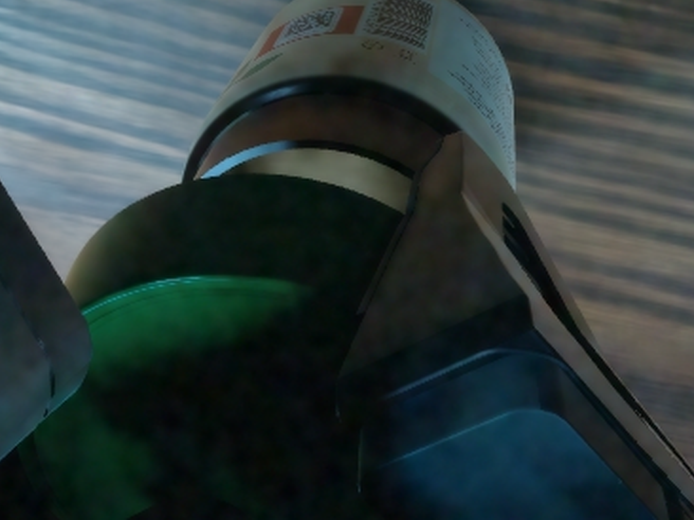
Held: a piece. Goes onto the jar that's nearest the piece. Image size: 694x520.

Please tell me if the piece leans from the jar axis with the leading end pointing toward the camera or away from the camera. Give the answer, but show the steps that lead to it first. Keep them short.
If it were straight, the piece would be seen about 41° from end-on
It's seen about 45° from end-on
Its rear end leans 45 - 41 = 4° away from the camera, so its leading end points toward the camera
=> toward

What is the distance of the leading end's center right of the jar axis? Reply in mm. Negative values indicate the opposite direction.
-3.4

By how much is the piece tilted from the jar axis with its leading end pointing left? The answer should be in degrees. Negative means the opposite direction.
5

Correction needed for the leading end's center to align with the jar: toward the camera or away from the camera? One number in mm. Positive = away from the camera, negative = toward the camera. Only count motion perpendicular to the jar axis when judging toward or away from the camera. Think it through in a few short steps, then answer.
Leading end at (278, 357), jar at (322, 288)
Gap along the axis ≈ 28.1 mm
Pushed straight on, it lands at (313, 253)
Its miss has a component of 30.0 px toward the camera
Scale that way ≈ 4.68 px/mm
Offset = 30.0 / 4.68 = 6.4 mm
=> 6.4

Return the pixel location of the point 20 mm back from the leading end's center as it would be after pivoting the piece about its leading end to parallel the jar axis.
(245, 454)

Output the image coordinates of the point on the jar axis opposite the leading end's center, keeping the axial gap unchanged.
(289, 395)
